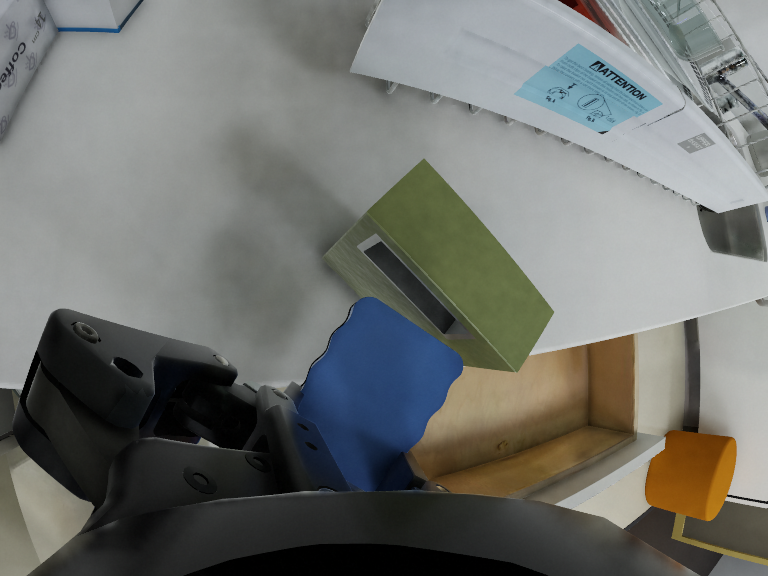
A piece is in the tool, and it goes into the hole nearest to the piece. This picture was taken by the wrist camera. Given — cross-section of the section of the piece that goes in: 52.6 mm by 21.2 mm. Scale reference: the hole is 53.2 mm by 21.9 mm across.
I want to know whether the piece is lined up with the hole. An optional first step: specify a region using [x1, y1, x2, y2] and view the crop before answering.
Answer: [270, 220, 620, 570]
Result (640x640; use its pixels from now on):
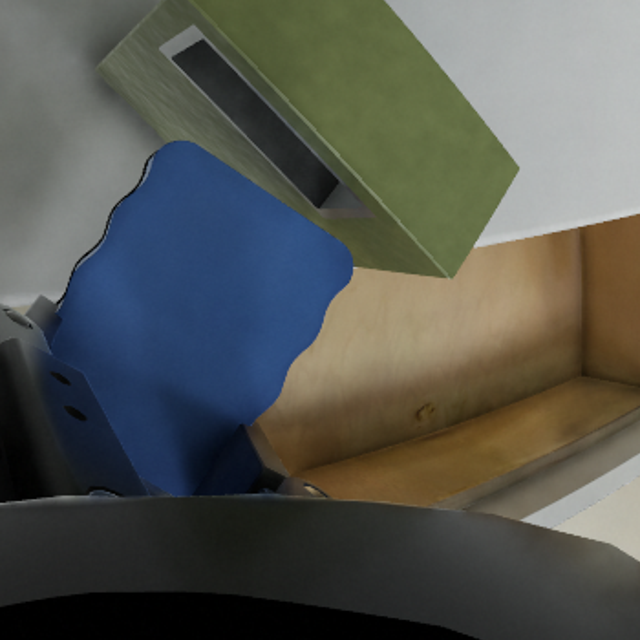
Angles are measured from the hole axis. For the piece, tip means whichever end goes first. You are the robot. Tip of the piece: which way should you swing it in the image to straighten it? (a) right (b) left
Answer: a
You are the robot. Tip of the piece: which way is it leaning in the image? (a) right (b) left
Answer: b
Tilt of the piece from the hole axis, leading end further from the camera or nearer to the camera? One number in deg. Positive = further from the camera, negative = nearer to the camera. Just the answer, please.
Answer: -8
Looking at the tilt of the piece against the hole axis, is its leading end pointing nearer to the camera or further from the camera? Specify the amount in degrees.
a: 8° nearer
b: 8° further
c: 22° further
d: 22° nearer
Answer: a
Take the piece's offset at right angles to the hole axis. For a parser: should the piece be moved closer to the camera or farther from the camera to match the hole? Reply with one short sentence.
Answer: It should be moved closer to the camera.
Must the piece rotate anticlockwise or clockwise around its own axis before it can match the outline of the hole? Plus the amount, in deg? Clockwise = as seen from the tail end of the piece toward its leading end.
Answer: clockwise, 9°
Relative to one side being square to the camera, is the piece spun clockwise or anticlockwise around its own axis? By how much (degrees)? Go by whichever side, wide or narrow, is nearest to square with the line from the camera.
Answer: clockwise, 10°
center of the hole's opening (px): (265, 131)
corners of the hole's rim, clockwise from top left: (170, 58), (201, 36), (365, 209), (317, 209)
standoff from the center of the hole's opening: 10 mm
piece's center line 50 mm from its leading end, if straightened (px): (118, 362)
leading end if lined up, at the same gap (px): (237, 164)
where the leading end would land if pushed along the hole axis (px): (288, 161)
